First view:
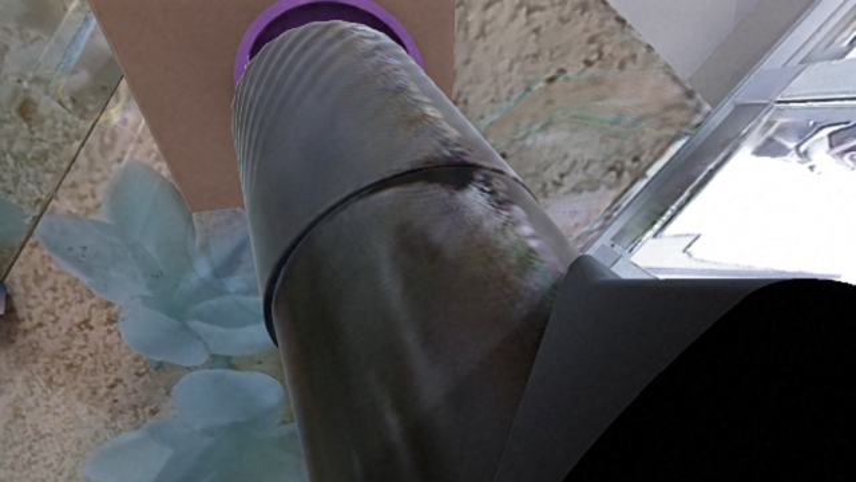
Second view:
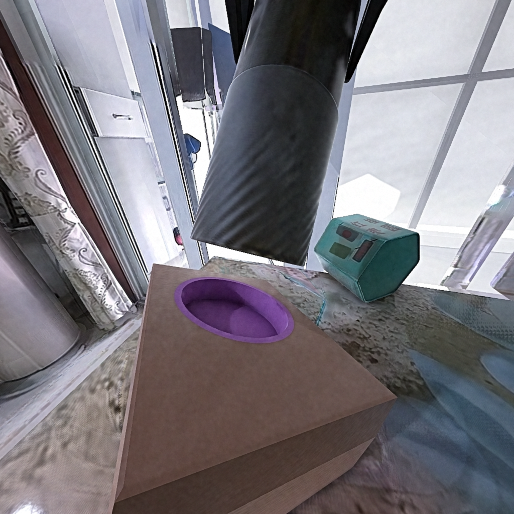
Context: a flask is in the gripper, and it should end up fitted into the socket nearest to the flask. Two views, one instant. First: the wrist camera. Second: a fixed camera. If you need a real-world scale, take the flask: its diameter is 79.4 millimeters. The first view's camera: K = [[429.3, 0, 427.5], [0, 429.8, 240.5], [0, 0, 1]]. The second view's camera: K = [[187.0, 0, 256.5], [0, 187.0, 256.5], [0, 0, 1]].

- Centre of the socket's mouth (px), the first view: [335, 94]
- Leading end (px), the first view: [337, 124]
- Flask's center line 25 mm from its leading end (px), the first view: [352, 155]
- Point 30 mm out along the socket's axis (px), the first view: [338, 123]
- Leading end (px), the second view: [247, 252]
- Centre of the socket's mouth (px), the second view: [237, 301]
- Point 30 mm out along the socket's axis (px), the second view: [249, 264]
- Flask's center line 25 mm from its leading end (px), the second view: [256, 218]
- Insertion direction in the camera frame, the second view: [-0.31, 0.93, 0.18]
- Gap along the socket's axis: 38.6 mm
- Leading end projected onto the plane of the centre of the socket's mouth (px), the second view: [232, 301]
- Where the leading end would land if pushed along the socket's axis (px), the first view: [333, 86]
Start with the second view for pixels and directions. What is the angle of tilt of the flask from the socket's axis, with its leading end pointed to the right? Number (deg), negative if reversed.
4
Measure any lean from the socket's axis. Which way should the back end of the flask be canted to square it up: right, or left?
It should be canted right.
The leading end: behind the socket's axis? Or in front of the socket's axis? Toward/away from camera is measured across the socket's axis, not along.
In front
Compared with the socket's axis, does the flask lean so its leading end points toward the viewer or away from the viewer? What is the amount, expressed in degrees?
10° toward
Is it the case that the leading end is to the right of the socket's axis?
No
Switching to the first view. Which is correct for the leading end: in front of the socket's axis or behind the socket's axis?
In front
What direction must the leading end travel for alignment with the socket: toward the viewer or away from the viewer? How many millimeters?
3.9 mm away
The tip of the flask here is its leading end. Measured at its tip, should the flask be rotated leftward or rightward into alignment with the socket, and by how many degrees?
Rightward, 10°
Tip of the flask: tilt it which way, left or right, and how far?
10° to the right
